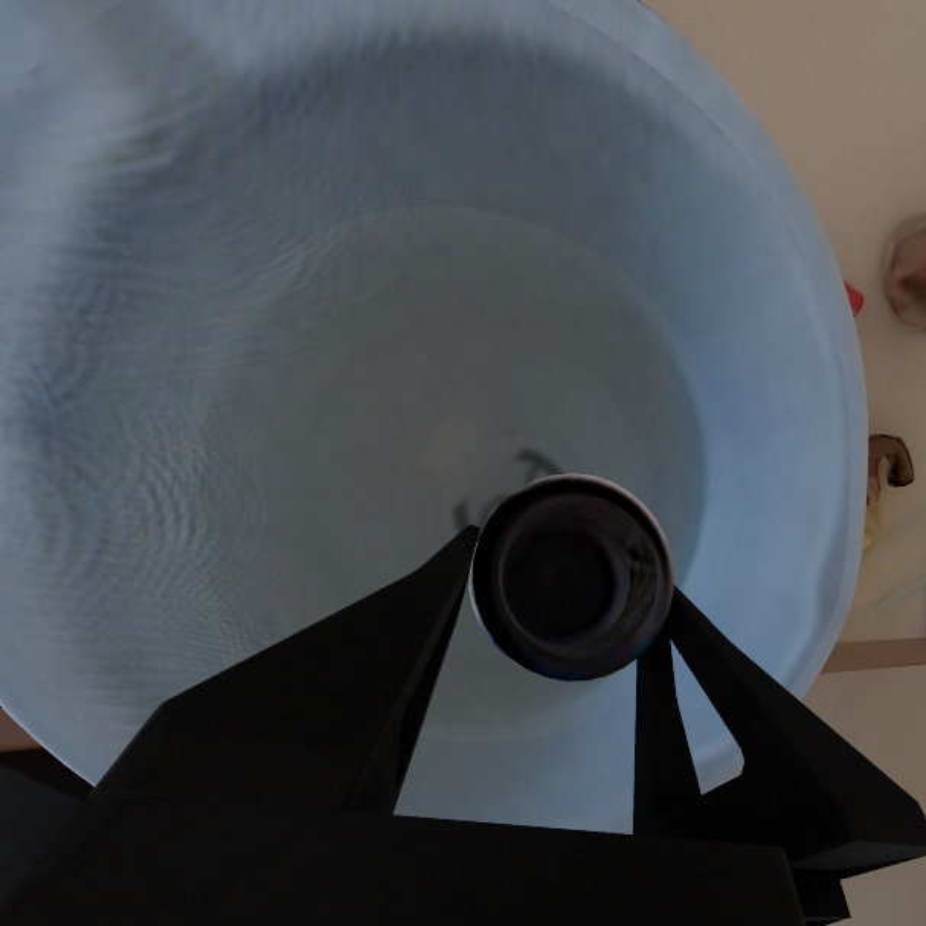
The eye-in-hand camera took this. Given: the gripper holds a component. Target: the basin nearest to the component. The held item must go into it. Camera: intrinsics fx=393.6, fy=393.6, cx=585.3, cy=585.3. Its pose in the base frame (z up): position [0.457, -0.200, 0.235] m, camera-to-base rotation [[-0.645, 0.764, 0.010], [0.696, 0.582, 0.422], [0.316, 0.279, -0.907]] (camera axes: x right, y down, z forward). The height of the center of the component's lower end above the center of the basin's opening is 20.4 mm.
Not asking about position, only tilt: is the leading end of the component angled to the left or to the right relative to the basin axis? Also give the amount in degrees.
1° right
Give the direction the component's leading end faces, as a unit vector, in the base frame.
[0.23, 0.24, -0.94]
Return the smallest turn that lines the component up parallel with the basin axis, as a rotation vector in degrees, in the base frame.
[-14, 13, 0]
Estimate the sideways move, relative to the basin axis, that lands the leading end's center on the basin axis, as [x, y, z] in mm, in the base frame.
[-5.3, -9.5, 0.0]
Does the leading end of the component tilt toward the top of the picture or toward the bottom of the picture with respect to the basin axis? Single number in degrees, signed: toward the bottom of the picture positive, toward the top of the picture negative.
19
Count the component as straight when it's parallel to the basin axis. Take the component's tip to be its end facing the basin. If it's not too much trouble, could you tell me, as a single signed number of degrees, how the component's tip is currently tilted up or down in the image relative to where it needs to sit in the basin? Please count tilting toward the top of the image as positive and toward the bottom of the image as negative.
-19°
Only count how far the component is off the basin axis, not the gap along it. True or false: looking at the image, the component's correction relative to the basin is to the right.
False
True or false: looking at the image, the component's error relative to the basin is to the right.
True
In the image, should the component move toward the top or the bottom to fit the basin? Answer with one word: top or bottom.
top
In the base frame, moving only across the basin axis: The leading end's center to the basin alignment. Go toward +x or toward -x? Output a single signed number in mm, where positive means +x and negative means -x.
-5
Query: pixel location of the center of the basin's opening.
[537, 537]
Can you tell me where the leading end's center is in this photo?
[563, 581]
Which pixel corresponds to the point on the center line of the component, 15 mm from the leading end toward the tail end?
[575, 577]
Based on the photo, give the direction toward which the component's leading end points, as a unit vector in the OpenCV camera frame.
[-0.28, 0.05, 0.96]
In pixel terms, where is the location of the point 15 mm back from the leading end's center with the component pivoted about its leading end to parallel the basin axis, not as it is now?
[577, 596]
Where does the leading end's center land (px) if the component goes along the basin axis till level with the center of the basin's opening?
[548, 565]
